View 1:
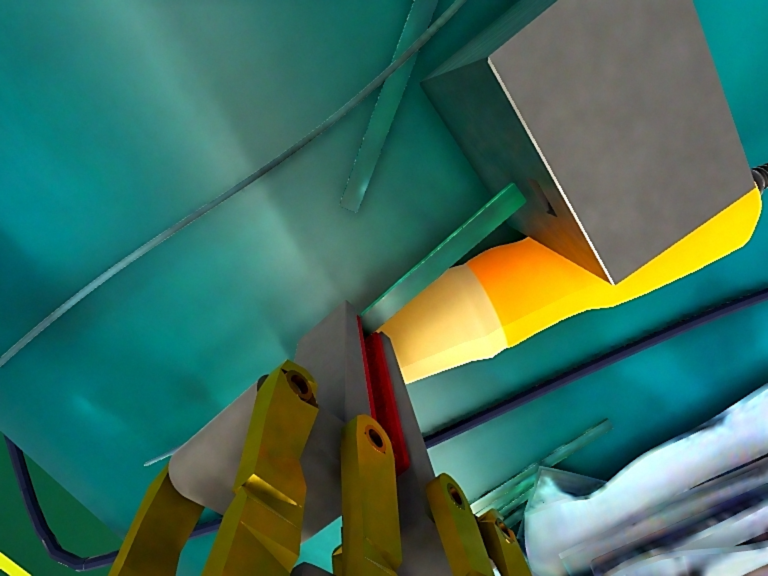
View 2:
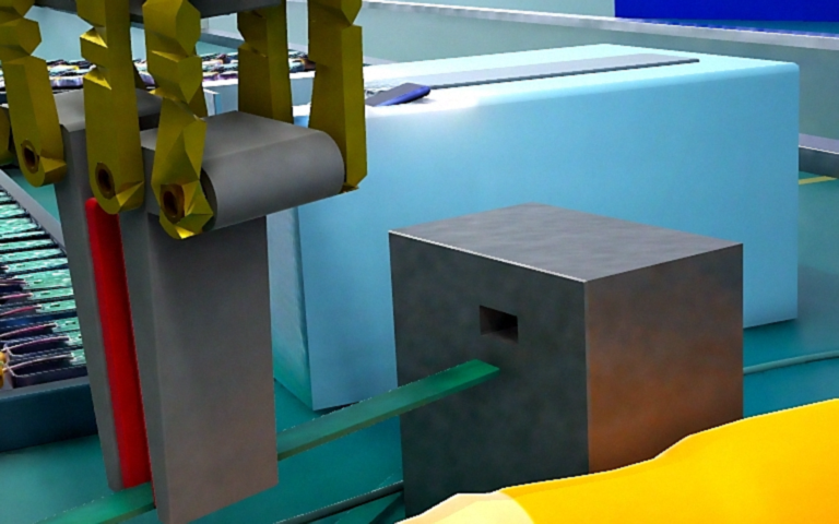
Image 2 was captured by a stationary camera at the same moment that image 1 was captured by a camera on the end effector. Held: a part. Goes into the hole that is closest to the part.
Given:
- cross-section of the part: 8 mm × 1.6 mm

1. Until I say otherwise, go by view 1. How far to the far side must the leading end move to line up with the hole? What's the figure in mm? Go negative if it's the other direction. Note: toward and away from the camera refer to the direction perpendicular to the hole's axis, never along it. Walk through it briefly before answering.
View 1: leading end at (519, 191), hole at (541, 197)
View 2: leading end at (488, 367), hole at (498, 325)
Let g be the gap along the axis, d the offset away from view 1's camera, and s the offset downward in view 1
s ≈ -5.3 mm
In view 1 it looks 3.9 mm out along the axis: 0.96 g + 0.27 d + 0.01 s = 3.9
In view 2 it looks 8.1 mm across the axis (down is positive): 1.0 d - 0.06 s = 8.1
Solving: g = 1.9 mm, d = 7.8 mm
Answer: -7.8
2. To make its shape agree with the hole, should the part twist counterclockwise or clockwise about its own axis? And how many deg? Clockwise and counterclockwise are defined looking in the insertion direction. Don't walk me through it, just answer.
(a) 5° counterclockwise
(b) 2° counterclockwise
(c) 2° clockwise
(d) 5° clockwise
a
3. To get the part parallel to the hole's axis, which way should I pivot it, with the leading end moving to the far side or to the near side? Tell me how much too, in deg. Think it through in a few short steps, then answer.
If it were straight, the part would be seen about 76° from end-on
It's seen about 80° from end-on
Its tail end leans 80 - 76 = 4° to the far side, so its leading end points to the near side
Answer: far side, 4°
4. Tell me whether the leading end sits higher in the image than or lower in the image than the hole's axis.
higher
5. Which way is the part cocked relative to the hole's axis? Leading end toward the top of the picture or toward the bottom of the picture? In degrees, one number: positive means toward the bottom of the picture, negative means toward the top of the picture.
-4
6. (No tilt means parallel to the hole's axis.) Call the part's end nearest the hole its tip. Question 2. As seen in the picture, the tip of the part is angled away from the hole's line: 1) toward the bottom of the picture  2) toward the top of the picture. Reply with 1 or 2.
2
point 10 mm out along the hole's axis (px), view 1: (513, 218)
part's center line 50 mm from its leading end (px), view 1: (399, 295)
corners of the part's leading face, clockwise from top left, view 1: (511, 181), (514, 182), (527, 201), (525, 199)
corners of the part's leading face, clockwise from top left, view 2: (475, 358), (501, 368), (501, 375), (475, 365)
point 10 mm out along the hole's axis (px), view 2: (461, 335)
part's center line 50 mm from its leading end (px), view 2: (303, 437)
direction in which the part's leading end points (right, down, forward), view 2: [0.76, -0.23, 0.61]
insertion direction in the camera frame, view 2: [0.82, -0.17, 0.55]
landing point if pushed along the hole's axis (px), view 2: (495, 365)
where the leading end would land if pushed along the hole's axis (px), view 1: (524, 187)
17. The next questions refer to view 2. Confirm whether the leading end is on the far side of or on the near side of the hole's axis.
far side
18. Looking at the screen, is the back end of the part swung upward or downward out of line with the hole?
downward
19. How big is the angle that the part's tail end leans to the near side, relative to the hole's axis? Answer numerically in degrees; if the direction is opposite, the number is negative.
4
